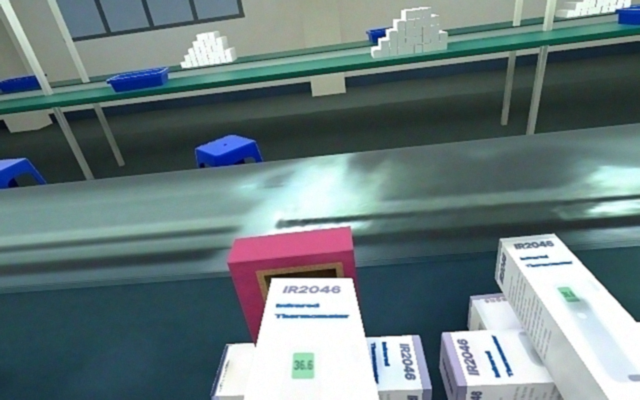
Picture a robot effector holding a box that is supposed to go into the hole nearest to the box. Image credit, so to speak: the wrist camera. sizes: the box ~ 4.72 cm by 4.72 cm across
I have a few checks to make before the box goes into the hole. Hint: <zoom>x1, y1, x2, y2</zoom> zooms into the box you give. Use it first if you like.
<zoom>210, 130, 480, 400</zoom>
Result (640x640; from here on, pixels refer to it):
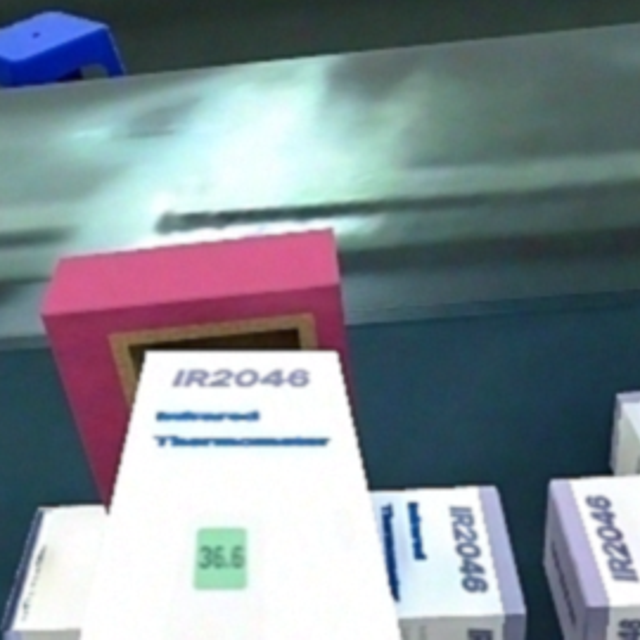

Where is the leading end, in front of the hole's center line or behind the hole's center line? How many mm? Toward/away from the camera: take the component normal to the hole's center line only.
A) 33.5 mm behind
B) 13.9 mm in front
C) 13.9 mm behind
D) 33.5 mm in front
B

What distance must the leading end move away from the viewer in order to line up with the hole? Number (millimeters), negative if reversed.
13.9

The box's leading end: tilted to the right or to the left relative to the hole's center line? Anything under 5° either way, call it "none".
none
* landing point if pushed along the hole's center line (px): (243, 364)
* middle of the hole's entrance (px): (225, 399)
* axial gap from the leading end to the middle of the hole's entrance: 25.4 mm
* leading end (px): (241, 432)
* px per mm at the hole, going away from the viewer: 2.5

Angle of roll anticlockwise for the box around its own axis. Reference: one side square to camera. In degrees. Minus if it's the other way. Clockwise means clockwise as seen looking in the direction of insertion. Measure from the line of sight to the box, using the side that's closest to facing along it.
-0.1

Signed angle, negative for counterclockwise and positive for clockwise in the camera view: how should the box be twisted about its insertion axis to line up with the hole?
-8.5°

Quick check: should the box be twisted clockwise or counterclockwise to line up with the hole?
counterclockwise
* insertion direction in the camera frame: [0.00, -0.49, 0.87]

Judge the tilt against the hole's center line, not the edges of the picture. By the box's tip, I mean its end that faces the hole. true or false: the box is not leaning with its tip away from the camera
false

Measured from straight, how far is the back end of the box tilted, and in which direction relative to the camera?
14.0°, toward the camera
